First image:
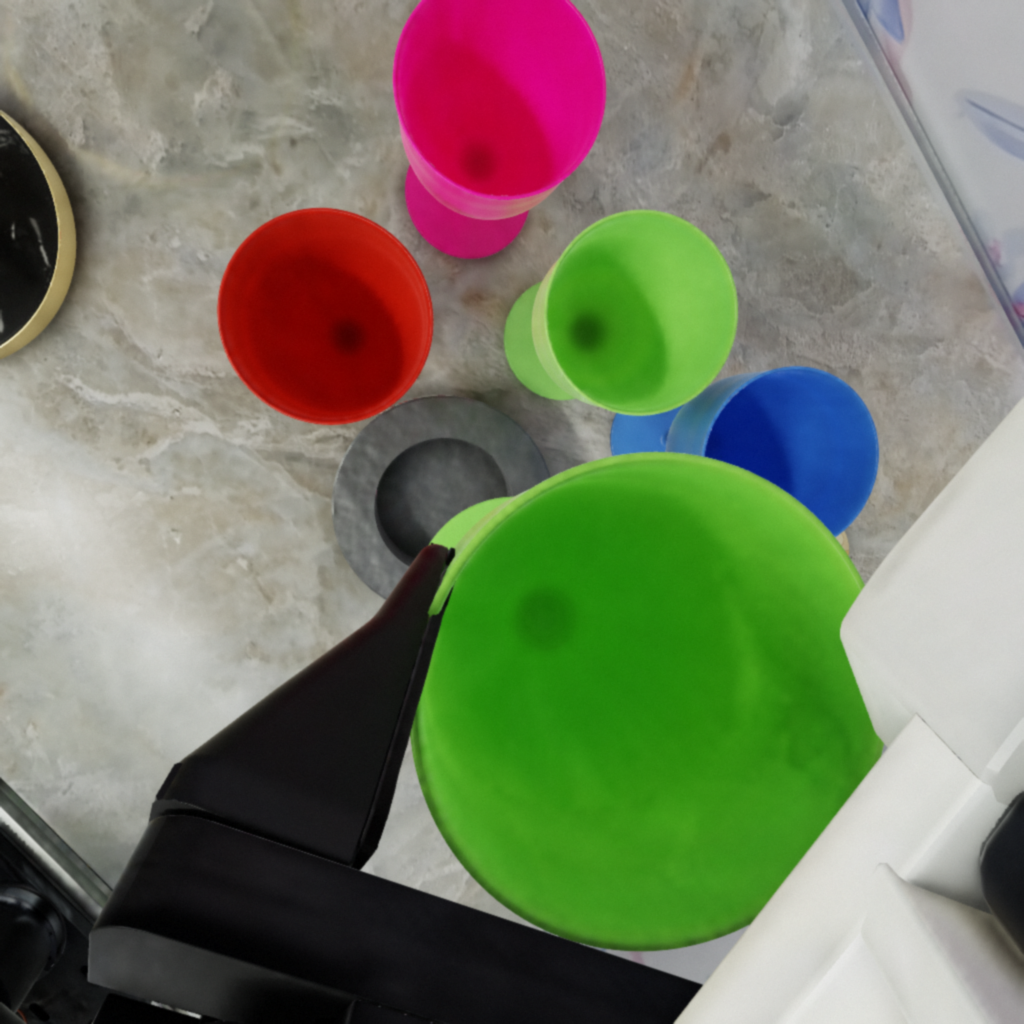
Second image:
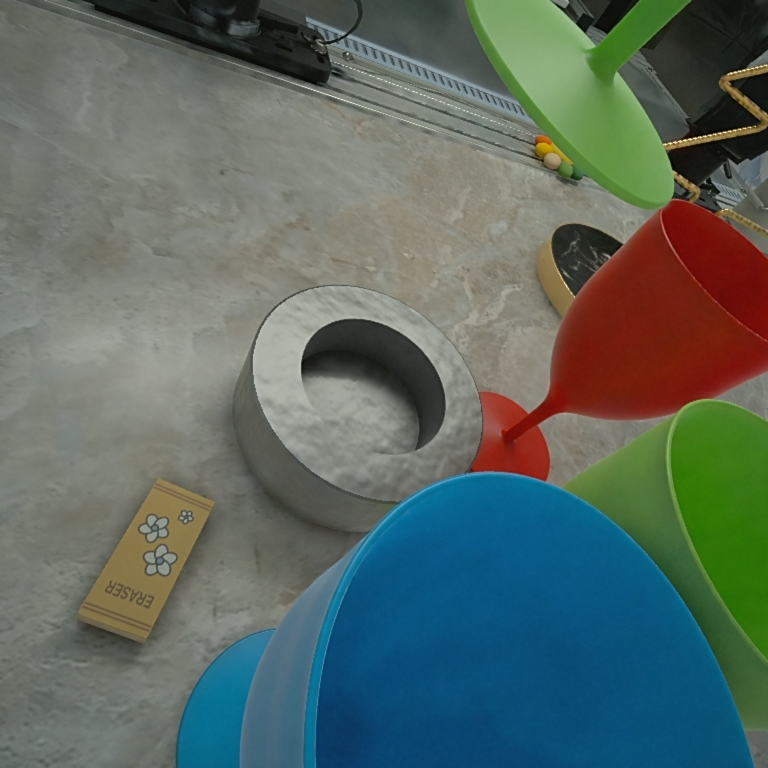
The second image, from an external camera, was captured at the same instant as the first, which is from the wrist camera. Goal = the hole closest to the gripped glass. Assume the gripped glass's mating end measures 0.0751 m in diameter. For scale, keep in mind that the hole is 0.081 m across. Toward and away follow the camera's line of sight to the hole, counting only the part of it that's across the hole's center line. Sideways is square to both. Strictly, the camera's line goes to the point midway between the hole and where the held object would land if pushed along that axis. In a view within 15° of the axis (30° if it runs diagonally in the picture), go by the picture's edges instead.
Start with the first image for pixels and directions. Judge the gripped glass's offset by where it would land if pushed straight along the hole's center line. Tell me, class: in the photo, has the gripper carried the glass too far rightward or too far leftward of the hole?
It has carried it too far rightward.
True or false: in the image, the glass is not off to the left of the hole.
True
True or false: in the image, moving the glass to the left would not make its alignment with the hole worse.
True
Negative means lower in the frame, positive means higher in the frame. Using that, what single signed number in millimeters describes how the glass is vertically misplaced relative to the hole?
-9.3 mm
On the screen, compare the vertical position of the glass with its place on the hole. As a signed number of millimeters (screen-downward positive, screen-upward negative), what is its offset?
+9.3 mm
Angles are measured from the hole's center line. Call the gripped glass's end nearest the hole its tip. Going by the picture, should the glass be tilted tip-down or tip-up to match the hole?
tip-up
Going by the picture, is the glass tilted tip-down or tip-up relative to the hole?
tip-down
